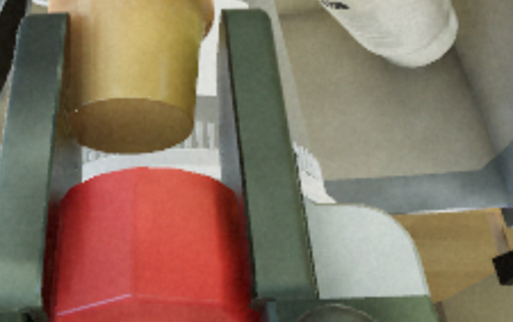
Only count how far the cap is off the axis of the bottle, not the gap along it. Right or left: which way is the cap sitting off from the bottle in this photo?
right

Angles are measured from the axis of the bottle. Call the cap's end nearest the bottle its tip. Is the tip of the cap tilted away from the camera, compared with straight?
Yes
